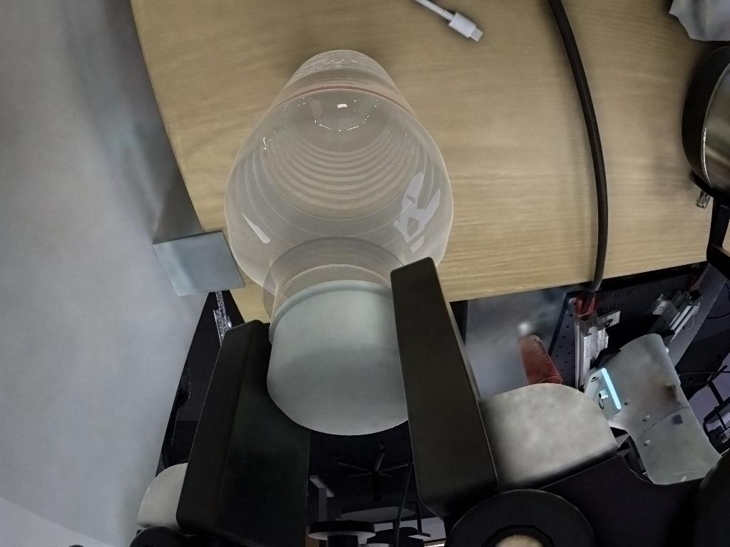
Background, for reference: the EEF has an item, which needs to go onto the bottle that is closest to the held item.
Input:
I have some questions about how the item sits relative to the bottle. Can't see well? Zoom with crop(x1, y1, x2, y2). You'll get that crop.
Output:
crop(220, 150, 510, 440)
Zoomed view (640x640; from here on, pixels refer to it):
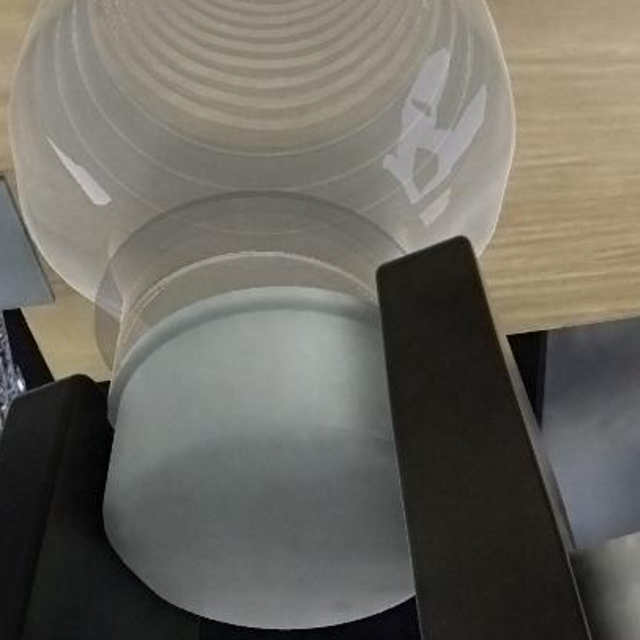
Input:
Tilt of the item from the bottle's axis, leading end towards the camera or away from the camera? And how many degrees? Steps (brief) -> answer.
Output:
If it were straight, the item would be seen about 51° from end-on
It's seen about 46° from end-on
Its back end leans 51 - 46 = 5° towards the camera, so its leading end points away from the camera
Final answer: 5° away
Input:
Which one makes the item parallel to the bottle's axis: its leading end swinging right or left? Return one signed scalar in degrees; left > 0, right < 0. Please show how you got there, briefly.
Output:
Leading end at [284, 425]
10 mm back along its center line: [284, 522]
If it were straight, that would be at [288, 528]
The difference has a component of 3.6 px left
At about 13.59 px/mm, that's 3.6 / 13.59 = 0.3 mm
Its back end leans asin(0.3 / 10) = 2° that way, so its leading end points right
Final answer: +2
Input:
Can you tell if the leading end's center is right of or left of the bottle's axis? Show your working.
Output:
Leading end at [284, 425], bottle at [261, 363]
Gap along the axis ≈ 6.9 mm
Pushed straight on, it lands at [283, 364]
Its miss has a component of 21.6 px right
Scale that way ≈ 11.41 px/mm
Offset = 21.6 / 11.41 = 1.9 mm
Final answer: Right
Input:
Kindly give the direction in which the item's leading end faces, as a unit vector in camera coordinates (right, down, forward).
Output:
[-0.03, -0.58, 0.81]
